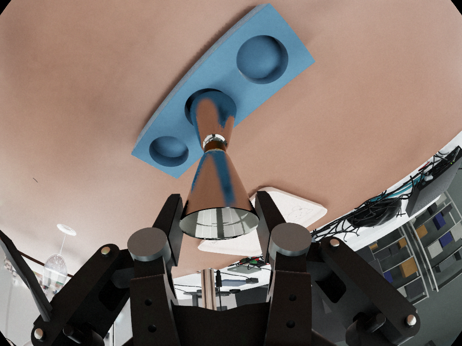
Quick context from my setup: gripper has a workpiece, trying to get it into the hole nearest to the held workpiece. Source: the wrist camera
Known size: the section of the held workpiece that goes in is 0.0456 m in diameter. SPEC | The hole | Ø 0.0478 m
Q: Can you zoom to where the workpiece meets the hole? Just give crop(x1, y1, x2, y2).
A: crop(100, 40, 330, 270)
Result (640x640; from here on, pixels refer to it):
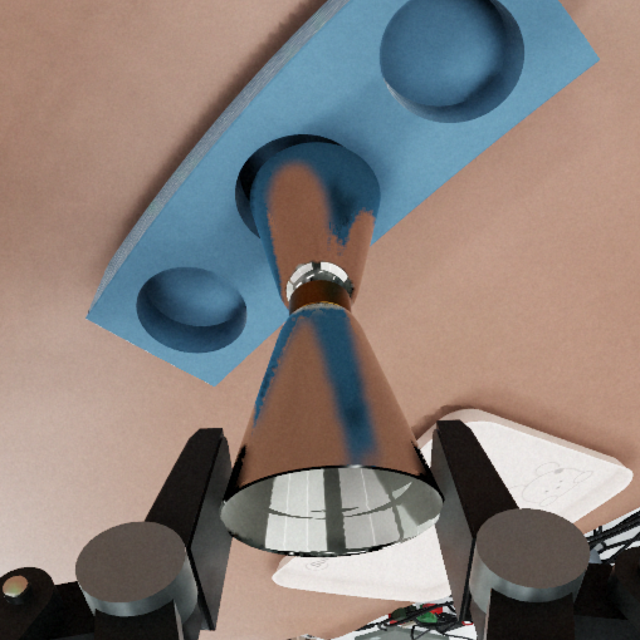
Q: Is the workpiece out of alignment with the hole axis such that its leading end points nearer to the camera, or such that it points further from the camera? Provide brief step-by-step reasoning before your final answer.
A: Leading end at (315, 199)
50 mm back along its center line: (319, 295)
If it were straight, that would be at (319, 286)
The difference has a component of 9.5 px further from the camera
At about 2.8 px/mm, that's 9.5 / 2.8 = 3.4 mm
Its tail end leans asin(3.4 / 50) = 4° that way, so its leading end points nearer to the camera
=> Nearer
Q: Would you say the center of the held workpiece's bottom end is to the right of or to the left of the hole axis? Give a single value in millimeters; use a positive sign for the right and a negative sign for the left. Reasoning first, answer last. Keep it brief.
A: Leading end at (315, 199), hole at (302, 195)
Gap along the axis ≈ 3.6 mm
Pushed straight in, it lands at (315, 194)
Its miss has a component of 12.9 px to the right
Scale that way ≈ 2.82 px/mm
Offset = 12.9 / 2.82 = 4.6 mm
=> 4.6
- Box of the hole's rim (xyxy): [235, 134, 369, 250]
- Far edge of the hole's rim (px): (304, 250)
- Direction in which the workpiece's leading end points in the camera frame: [-0.09, -0.77, 0.63]
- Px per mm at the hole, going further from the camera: 2.4
